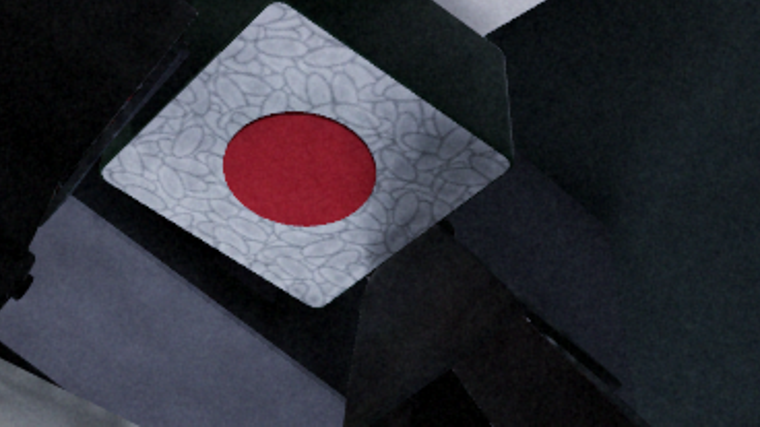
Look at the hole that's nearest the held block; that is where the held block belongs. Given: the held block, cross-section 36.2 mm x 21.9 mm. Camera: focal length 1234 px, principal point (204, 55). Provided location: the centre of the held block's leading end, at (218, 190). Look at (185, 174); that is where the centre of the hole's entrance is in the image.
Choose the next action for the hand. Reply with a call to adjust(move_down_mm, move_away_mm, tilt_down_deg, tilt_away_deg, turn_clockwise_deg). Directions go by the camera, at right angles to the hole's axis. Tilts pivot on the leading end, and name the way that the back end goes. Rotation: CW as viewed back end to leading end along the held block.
adjust(-4.6, 2.9, 2, 3, 4)
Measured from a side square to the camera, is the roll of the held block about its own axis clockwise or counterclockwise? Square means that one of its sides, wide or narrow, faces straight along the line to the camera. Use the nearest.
counterclockwise
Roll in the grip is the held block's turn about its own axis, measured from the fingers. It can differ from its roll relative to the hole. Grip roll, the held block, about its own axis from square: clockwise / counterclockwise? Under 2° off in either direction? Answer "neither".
counterclockwise
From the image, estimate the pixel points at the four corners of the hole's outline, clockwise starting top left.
(100, 47), (292, 198), (274, 307), (58, 145)
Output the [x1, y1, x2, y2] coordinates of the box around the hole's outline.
[58, 47, 292, 307]
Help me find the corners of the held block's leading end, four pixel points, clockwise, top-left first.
(123, 71), (326, 203), (317, 313), (92, 175)
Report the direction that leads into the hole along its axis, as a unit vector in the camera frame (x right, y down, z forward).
[-0.64, 0.57, 0.51]
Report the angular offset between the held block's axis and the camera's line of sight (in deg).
52
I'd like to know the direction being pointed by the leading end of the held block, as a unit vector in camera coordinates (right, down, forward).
[-0.59, 0.59, 0.56]
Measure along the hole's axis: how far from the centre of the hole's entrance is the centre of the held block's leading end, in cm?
0.47 cm
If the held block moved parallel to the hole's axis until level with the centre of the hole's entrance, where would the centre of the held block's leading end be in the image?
(196, 208)
